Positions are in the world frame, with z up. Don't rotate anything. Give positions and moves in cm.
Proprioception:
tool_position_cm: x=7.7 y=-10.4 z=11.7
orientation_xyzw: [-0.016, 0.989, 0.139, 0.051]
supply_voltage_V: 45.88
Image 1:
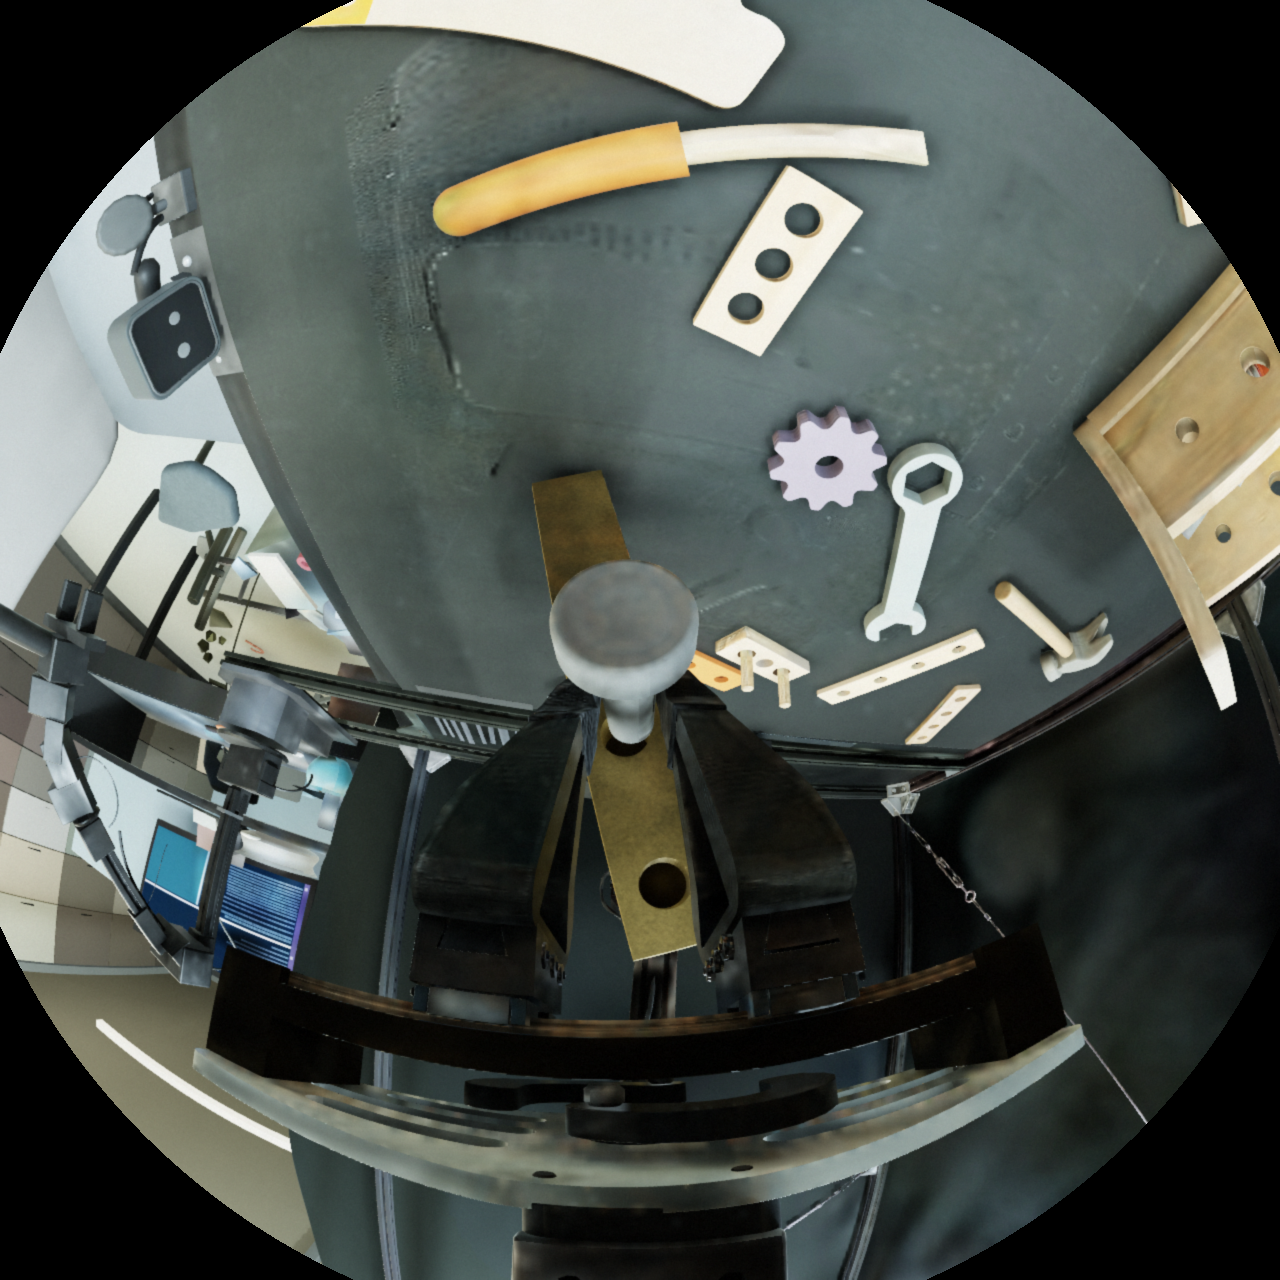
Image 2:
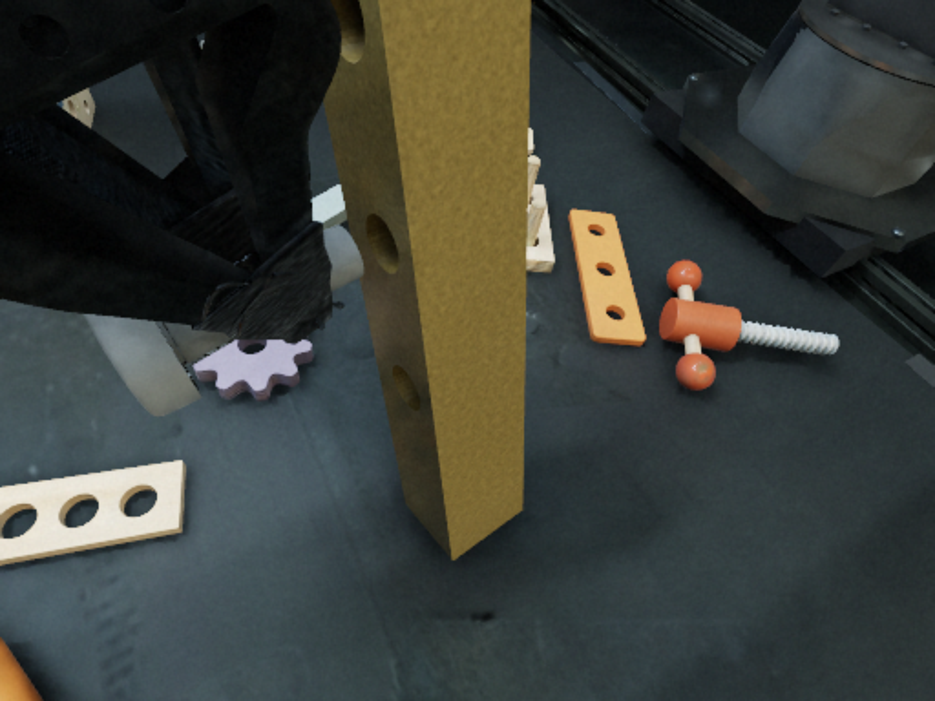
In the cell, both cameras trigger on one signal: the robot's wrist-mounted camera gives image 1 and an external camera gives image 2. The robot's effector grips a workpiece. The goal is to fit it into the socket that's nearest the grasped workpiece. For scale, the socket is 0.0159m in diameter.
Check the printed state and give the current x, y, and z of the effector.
x=7.7 y=-10.4 z=11.7
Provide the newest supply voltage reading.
45.88 V
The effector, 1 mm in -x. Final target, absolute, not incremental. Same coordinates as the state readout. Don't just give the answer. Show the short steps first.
Now at x=7.7 y=-10.4 z=11.7
Move by x=-0.1 y=0.0 z=0.0
x: 7.7 - 0.1 = 7.6
y: -10.4 + 0.0 = -10.4
z: 11.7 + 0.0 = 11.7
=> x=7.6 y=-10.4 z=11.7
